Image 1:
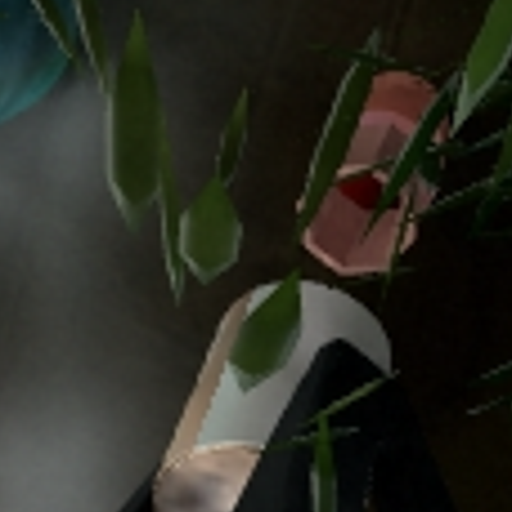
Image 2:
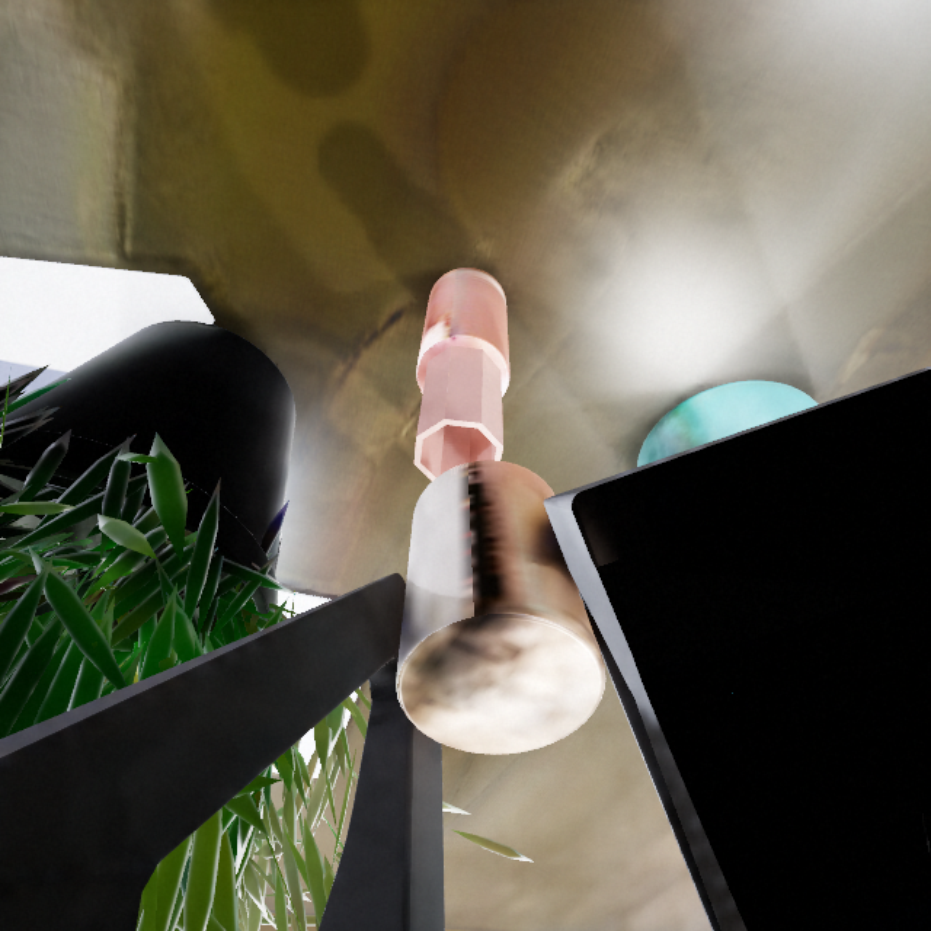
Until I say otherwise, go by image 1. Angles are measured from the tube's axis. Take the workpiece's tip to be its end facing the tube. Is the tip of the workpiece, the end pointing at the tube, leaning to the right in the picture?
No
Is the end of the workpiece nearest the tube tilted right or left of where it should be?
left
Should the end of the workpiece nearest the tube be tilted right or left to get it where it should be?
right
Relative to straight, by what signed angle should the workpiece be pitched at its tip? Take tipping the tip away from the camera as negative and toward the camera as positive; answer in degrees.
-10°
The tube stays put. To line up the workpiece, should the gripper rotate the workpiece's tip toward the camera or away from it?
Rotate the tip 10° away from the camera.
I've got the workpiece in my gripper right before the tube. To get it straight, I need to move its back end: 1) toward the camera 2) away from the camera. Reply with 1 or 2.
1
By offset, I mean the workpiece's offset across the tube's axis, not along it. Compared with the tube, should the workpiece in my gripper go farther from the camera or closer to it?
It should go closer to the camera.
